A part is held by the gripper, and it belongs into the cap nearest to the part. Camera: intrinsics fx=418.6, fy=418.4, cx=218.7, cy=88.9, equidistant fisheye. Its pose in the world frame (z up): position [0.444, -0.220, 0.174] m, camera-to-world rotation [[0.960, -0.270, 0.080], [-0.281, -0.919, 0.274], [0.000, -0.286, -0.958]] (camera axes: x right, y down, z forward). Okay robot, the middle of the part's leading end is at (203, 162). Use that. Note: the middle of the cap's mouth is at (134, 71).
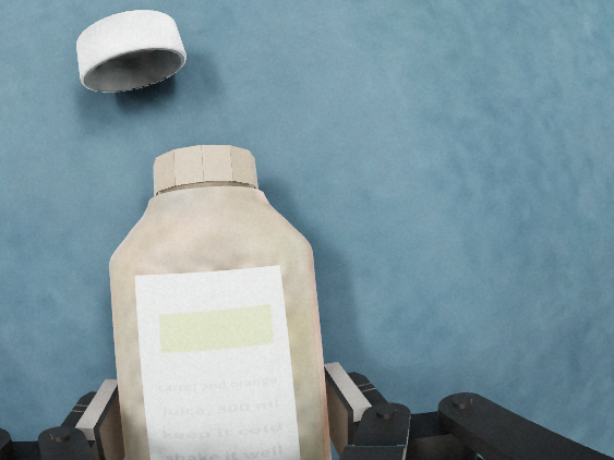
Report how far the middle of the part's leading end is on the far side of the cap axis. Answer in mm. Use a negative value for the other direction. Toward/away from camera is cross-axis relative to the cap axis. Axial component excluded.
-3.3
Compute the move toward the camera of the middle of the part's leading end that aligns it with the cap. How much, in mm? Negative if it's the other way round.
-3.3
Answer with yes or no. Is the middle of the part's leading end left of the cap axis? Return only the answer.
No
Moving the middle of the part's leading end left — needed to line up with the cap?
Yes
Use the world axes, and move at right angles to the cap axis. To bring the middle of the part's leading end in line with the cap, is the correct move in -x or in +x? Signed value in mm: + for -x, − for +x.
16.1
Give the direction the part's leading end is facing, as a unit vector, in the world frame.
[0.20, 0.96, -0.20]
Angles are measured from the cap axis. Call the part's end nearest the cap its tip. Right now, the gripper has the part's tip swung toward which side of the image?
Right
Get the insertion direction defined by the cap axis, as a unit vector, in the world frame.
[0.00, 1.00, 0.00]
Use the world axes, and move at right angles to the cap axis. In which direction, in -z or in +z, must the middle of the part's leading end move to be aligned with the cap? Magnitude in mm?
-z, 2.4 mm
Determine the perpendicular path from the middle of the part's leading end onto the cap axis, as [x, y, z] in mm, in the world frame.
[-16.1, 0.0, -2.4]
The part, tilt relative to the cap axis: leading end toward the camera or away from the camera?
Away
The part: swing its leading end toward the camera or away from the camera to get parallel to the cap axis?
Toward
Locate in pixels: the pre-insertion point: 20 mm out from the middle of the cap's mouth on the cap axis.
(146, 121)
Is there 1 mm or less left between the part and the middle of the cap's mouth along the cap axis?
No
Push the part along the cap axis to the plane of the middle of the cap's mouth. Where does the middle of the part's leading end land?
(174, 58)
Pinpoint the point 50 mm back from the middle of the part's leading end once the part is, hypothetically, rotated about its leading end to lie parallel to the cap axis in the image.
(244, 298)
